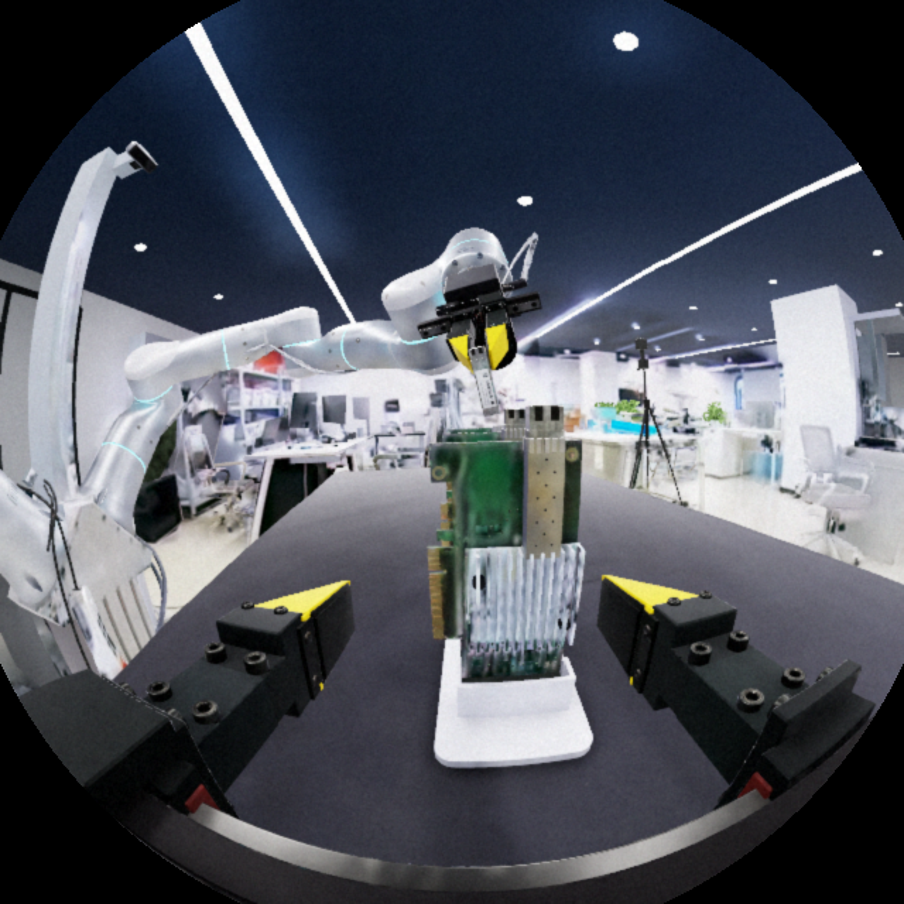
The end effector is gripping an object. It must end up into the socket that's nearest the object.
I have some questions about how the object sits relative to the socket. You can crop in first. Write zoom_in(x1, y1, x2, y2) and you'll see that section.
zoom_in(420, 300, 570, 450)
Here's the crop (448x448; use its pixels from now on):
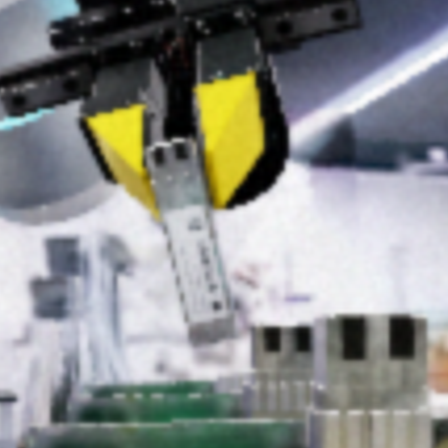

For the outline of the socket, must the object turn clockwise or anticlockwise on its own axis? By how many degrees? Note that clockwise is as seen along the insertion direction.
Can't tell exactly from this view: probably between 6.0 degrees anticlockwise and 47.0 degrees anticlockwise. I'd look again from closer, or from another side.

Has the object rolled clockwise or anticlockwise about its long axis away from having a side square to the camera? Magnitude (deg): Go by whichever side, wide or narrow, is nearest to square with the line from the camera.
Unclear from this view: somewhere between 31.0 degrees clockwise and 9.0 degrees anticlockwise. A closer look or another angle would help.

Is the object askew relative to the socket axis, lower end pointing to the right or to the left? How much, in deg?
11.3 degrees right

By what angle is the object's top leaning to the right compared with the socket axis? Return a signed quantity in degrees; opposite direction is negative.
-11.3
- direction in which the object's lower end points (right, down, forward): [0.23, 0.96, 0.14]
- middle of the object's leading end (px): (216, 342)

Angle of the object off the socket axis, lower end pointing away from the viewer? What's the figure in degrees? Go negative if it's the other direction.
+3.9
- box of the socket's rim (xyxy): [218, 372, 271, 374]
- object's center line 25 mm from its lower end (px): (196, 254)
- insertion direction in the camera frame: [0.03, 0.99, 0.10]
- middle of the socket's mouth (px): (244, 373)
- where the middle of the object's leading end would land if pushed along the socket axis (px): (217, 374)

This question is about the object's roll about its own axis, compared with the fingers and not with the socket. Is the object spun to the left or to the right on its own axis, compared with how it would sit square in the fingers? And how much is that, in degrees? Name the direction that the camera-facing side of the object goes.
Can't tell exactly from this view: somewhere between 15.0 degrees left and 25.0 degrees right. I'd look again from closer, or from another side.
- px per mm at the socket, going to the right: 3.5
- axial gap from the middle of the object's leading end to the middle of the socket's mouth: 9 mm
